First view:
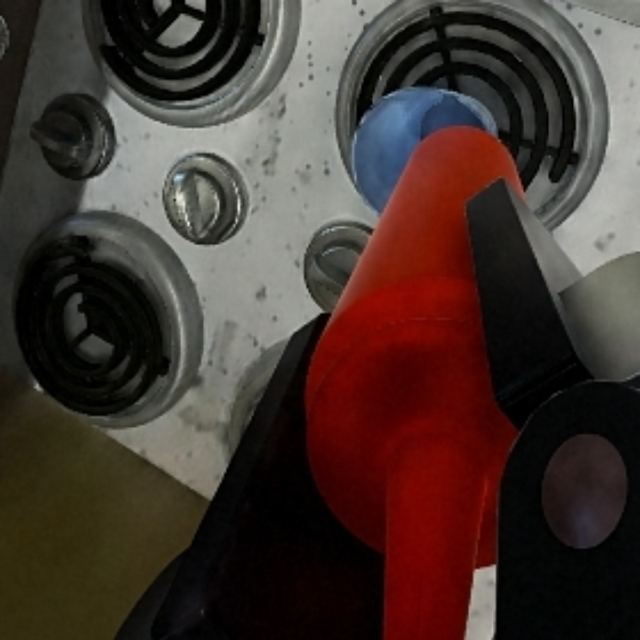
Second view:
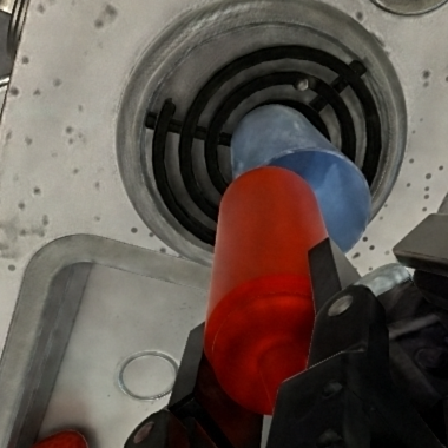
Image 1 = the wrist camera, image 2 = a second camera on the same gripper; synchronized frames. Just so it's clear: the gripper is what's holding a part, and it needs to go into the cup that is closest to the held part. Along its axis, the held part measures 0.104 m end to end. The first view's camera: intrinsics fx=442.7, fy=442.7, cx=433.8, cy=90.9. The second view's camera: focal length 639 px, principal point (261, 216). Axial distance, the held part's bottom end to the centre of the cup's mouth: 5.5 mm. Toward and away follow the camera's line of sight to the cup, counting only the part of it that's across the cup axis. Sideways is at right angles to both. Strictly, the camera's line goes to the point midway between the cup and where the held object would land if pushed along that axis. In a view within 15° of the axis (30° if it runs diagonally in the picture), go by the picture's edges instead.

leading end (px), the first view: (461, 178)
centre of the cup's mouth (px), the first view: (421, 161)
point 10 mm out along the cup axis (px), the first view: (413, 168)
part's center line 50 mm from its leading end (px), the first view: (453, 268)
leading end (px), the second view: (268, 212)
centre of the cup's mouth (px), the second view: (304, 212)
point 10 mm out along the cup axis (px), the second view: (310, 225)
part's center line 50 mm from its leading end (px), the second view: (275, 279)
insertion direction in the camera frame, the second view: [-0.15, -0.43, 0.89]
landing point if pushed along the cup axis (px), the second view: (266, 205)
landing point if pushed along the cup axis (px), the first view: (463, 173)

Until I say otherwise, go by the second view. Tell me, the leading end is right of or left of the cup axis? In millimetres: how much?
left, 11.2 mm

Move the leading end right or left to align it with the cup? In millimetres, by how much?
right, 11.2 mm

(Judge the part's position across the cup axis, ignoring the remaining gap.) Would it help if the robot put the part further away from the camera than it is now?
Yes

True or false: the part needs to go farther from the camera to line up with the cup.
True

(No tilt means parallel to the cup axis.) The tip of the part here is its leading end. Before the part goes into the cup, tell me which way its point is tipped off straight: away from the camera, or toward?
Away

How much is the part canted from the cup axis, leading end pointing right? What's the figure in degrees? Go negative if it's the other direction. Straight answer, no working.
+5

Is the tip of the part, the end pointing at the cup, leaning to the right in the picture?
Yes

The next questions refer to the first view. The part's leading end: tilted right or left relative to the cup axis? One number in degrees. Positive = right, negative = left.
-7

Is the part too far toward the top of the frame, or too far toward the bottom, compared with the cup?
Too far toward the bottom

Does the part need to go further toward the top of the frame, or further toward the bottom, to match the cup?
Further toward the top

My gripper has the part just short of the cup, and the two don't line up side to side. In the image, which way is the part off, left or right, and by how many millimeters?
Right, 13.6 mm

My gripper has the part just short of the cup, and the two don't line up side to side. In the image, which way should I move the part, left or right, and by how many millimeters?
Left, 13.6 mm
